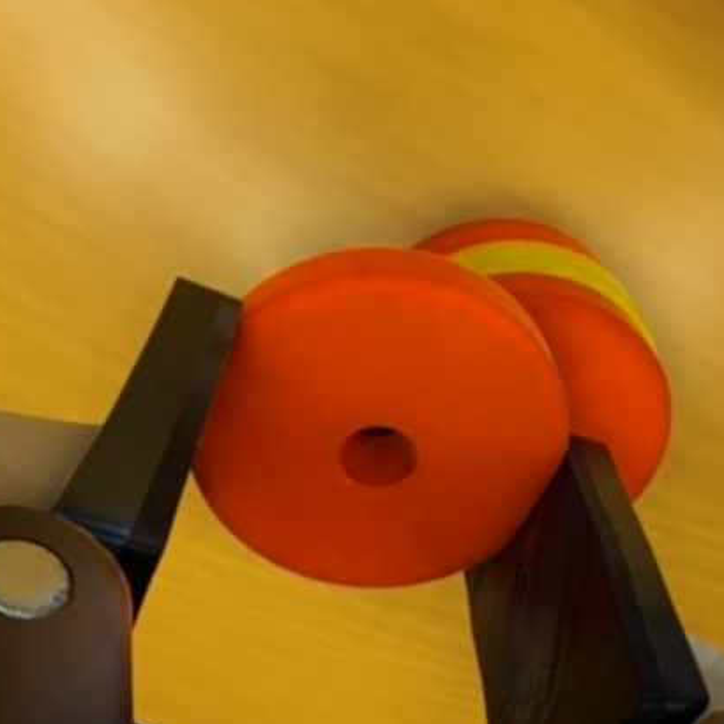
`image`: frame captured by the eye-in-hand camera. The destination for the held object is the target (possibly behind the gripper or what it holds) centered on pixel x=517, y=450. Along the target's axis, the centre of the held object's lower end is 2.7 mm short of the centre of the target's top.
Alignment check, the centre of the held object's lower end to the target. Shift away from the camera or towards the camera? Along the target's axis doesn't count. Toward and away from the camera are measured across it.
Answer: Away
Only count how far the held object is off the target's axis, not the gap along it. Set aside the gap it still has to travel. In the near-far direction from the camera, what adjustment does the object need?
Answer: Move it farther from the camera.
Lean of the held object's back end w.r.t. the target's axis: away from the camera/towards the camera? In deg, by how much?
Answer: 1° towards
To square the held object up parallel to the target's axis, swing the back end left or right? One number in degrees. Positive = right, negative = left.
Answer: 0
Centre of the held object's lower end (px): (376, 407)
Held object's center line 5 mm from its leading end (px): (377, 434)
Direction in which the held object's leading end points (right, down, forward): [-0.01, -0.34, 0.94]
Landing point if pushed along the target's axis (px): (376, 393)
